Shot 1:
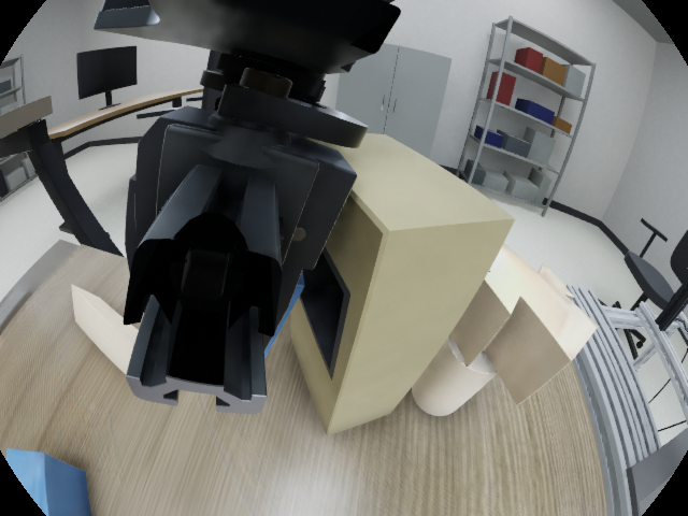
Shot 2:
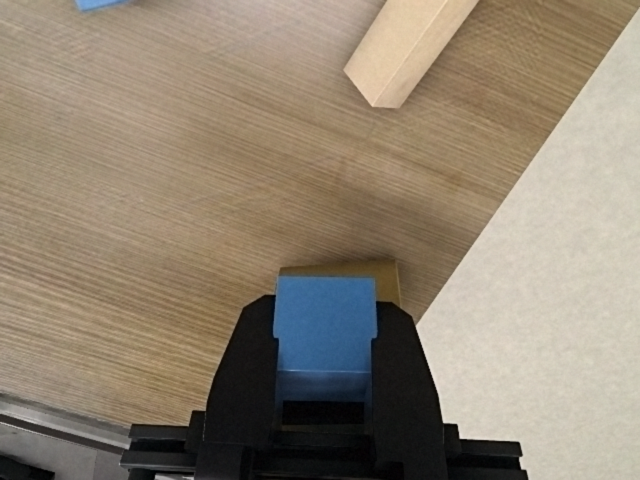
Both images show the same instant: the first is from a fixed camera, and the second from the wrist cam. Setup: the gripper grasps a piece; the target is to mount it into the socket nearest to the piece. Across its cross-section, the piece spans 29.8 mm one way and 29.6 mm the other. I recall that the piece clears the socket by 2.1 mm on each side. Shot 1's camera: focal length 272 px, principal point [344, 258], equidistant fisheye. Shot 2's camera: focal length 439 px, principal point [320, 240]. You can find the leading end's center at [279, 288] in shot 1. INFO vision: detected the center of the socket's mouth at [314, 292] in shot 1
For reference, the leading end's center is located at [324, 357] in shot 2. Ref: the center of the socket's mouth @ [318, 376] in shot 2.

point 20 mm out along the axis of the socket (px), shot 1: [246, 304]
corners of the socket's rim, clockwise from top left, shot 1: [301, 211], [344, 293], [329, 370], [299, 291]
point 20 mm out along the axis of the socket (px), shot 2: [309, 335]
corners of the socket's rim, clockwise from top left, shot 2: [279, 343], [365, 339], [366, 416], [263, 418]
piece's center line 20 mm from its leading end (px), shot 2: [325, 334]
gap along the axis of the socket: 9.7 mm
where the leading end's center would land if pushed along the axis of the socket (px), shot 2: [328, 376]
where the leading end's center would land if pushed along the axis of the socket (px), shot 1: [311, 283]
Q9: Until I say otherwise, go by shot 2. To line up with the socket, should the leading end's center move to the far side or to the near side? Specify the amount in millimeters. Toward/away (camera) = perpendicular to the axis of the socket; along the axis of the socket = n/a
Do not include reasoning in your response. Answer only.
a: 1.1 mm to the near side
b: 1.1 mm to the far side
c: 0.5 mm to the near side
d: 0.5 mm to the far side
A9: b
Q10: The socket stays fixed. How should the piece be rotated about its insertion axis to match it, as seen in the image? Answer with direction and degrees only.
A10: clockwise 2 degrees
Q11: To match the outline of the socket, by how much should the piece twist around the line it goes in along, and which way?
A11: Clockwise, 2°.
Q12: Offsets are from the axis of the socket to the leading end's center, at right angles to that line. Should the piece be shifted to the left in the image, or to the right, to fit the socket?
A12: It should be shifted to the left.
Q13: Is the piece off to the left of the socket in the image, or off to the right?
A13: It's off to the right.
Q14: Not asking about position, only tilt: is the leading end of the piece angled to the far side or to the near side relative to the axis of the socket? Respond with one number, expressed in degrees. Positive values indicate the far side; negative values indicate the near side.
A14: 24
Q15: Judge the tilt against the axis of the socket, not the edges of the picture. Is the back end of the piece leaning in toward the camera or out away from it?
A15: toward
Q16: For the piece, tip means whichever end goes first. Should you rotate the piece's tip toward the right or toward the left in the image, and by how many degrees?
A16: Toward the right, 4°
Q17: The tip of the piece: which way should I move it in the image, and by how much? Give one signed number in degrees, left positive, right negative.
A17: -4°
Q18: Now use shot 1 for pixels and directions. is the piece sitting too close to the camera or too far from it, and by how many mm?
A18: too far from the camera, 2.3 mm
